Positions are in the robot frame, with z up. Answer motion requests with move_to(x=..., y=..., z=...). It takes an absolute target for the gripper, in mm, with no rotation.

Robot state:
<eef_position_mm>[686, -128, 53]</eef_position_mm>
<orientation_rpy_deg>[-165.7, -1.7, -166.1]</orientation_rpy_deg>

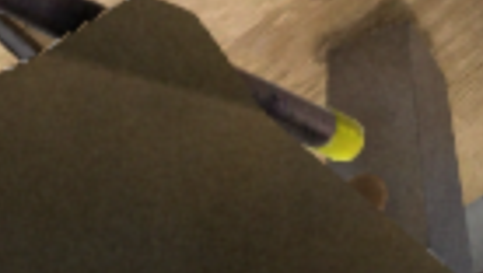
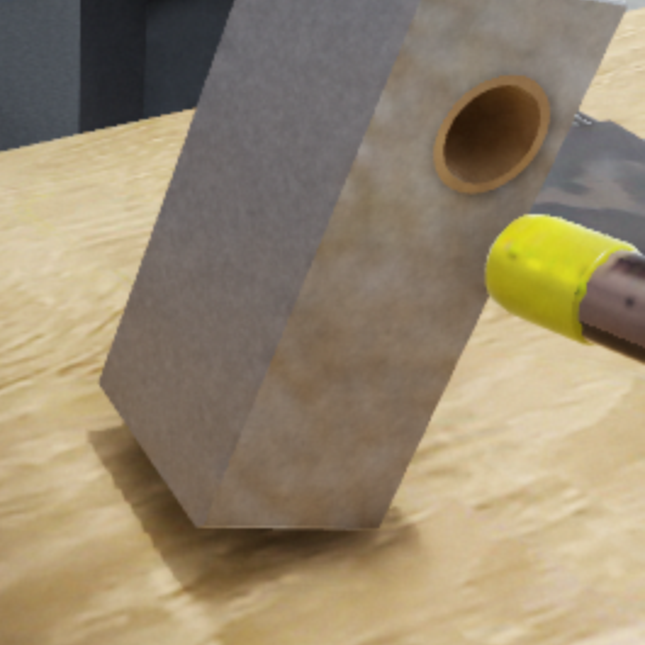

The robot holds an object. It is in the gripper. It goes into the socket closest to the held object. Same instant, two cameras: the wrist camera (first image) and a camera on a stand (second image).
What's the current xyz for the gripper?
[686, -128, 53]
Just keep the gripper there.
move_to(x=686, y=-128, z=53)
